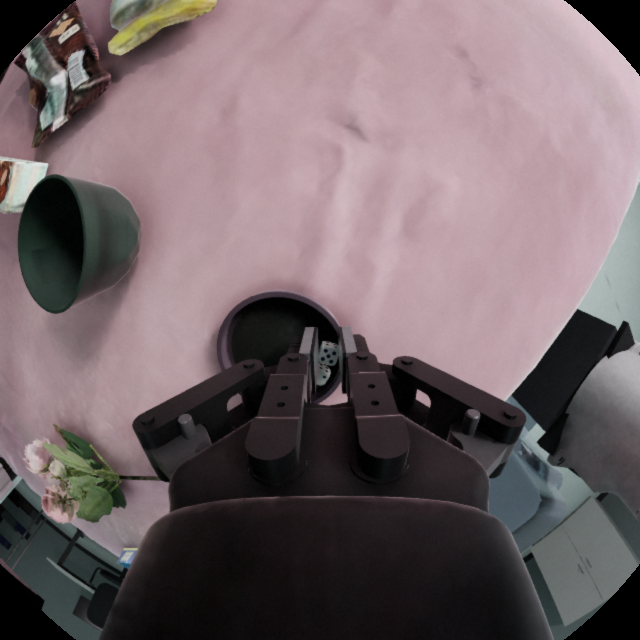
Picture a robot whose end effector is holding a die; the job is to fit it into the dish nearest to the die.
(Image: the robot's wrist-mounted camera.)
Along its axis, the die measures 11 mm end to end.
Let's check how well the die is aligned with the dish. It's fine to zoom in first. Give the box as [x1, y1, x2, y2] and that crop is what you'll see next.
[170, 150, 490, 470]
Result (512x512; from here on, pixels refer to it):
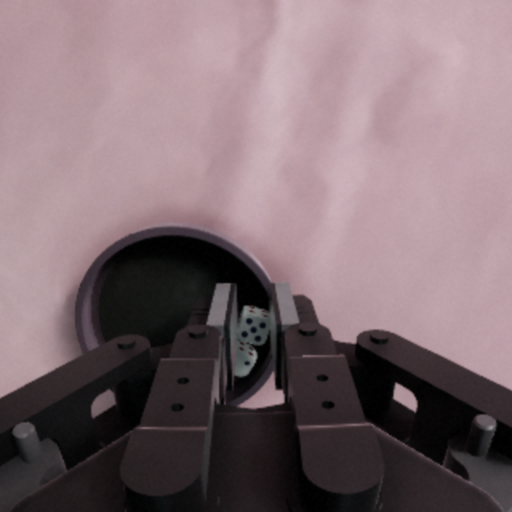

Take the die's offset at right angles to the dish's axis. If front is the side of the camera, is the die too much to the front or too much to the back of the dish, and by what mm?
Too much to the front, 12.1 mm.

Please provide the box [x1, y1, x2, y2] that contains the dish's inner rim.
[83, 235, 274, 412]

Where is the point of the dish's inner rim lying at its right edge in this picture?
(273, 348)

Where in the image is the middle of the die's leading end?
(253, 320)

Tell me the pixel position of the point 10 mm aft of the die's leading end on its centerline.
(253, 329)

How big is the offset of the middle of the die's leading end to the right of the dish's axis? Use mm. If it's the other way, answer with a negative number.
+28.1

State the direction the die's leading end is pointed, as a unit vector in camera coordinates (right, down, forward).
[0.03, -0.19, 0.98]

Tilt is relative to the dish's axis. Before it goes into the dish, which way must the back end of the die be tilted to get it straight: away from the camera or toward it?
The back end must be tilted 7° away from the camera.

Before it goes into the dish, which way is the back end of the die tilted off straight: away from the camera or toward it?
The back end is tilted 7° toward the camera.

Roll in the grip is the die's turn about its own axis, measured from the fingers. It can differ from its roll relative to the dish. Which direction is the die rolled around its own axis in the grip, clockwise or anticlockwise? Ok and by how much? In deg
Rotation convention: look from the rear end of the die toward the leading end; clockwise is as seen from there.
Clockwise, 20°

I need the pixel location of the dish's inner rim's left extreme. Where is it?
(82, 314)

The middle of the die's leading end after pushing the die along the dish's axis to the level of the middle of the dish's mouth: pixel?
(253, 316)

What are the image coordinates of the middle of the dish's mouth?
(176, 332)

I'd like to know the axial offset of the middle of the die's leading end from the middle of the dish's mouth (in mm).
3.6 mm

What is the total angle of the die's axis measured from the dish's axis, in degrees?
7°
